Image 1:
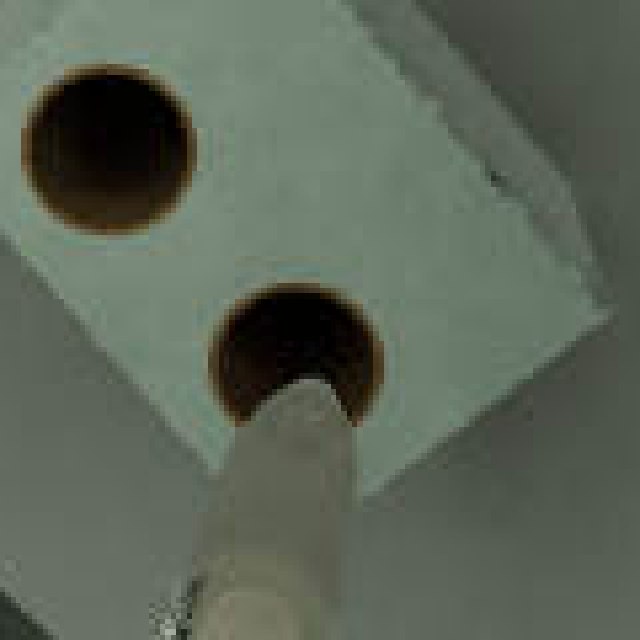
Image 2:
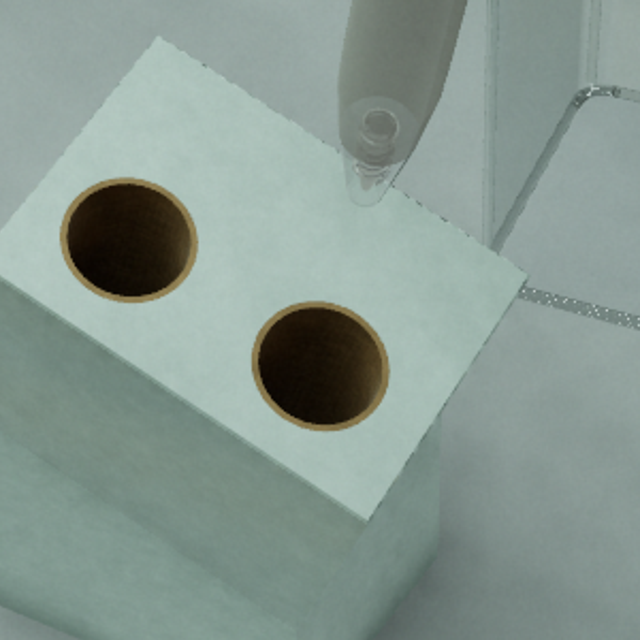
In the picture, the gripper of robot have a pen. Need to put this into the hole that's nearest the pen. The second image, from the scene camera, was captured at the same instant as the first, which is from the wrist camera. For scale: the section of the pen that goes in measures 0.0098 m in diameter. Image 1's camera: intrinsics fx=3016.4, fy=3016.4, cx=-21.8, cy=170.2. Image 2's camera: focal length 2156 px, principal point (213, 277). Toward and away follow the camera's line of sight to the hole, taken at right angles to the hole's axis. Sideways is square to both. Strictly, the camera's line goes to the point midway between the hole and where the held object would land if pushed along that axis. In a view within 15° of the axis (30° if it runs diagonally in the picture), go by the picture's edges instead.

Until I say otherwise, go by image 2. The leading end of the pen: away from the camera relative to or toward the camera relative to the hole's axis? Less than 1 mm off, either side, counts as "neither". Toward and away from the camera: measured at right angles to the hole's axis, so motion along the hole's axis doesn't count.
Away

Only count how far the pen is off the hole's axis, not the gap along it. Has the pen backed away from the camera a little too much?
Yes

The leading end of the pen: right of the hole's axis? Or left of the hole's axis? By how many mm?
Left, 3.7 mm

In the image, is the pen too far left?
Yes

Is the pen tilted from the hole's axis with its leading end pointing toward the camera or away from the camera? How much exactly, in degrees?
Toward, 0.6 deg
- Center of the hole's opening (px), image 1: (295, 366)
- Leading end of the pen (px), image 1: (311, 397)
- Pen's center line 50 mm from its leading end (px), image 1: (261, 595)
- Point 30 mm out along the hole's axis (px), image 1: (295, 483)
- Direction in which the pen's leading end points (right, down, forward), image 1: [0.17, -0.18, 0.97]
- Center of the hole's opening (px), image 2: (320, 365)
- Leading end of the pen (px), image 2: (364, 193)
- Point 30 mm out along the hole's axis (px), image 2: (377, 252)
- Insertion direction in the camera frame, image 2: [-0.14, 0.41, 0.90]
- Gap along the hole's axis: 29.0 mm
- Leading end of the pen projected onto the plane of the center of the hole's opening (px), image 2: (311, 307)
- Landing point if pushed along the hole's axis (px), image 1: (310, 292)
